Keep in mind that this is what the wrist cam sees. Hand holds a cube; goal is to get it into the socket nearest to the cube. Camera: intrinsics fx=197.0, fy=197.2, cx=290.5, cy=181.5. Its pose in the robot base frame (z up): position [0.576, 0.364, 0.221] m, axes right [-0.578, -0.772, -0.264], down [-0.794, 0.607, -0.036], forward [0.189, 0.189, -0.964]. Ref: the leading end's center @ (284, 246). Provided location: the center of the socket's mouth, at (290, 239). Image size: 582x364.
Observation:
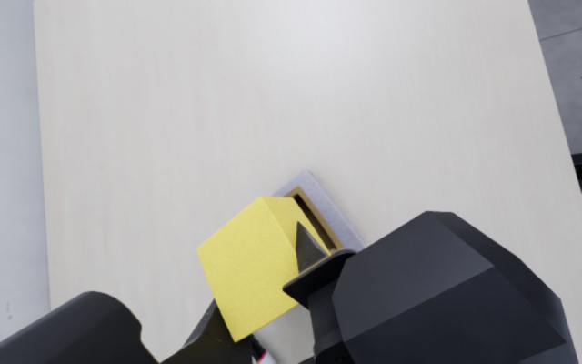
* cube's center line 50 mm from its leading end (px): (256, 264)
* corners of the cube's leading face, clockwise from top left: (242, 235), (293, 196), (335, 259), (276, 297)
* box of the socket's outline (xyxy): [248, 192, 339, 286]
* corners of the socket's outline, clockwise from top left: (248, 230), (297, 192), (339, 249), (284, 286)
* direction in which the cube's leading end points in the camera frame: [0.33, 0.09, 0.94]

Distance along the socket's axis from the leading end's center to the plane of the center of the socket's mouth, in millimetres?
Unclear at this size: roughly 4 to 24 mm. A closer look would settle it.

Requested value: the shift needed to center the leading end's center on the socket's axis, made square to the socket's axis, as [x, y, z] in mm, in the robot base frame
[1.5, -2.7, 0.0]

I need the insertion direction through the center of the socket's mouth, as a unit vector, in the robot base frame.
[0.00, 0.00, -1.00]

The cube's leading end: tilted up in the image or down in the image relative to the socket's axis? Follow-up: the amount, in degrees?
down, 3 deg

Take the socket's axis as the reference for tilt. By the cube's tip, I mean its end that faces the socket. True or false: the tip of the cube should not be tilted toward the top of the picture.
False

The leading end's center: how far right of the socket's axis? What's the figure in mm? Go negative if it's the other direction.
-1.3

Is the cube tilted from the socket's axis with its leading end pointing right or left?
right

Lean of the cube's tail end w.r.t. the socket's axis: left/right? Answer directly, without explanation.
left

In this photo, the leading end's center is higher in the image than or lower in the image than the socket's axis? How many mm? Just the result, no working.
lower, 2.8 mm

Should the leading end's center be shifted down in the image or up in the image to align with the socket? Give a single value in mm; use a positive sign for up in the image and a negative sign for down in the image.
+2.8
